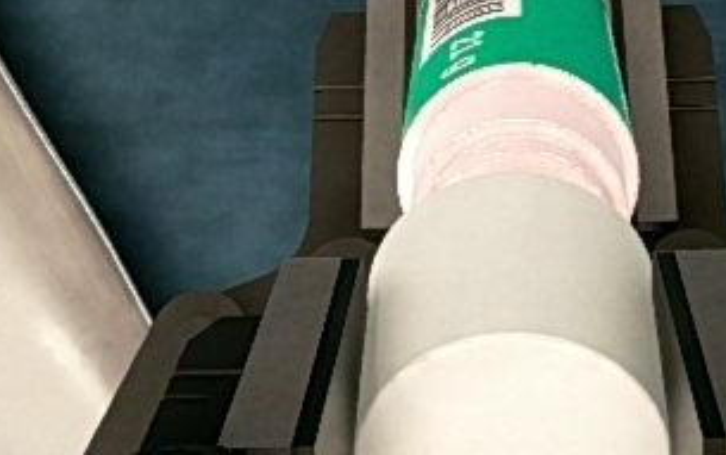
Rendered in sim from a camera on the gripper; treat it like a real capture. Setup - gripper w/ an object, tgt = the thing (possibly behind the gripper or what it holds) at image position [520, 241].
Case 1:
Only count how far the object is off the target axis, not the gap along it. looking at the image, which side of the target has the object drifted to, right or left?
left

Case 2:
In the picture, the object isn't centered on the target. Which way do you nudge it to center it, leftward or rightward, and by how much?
Rightward, 1.0 mm

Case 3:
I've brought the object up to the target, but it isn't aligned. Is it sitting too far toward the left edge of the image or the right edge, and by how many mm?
The left edge, 1.0 mm

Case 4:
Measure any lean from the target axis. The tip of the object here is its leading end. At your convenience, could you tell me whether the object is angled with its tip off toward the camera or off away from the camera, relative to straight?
Toward

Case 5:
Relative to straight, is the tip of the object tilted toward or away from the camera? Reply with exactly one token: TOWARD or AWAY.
TOWARD

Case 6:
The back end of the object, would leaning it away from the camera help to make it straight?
No
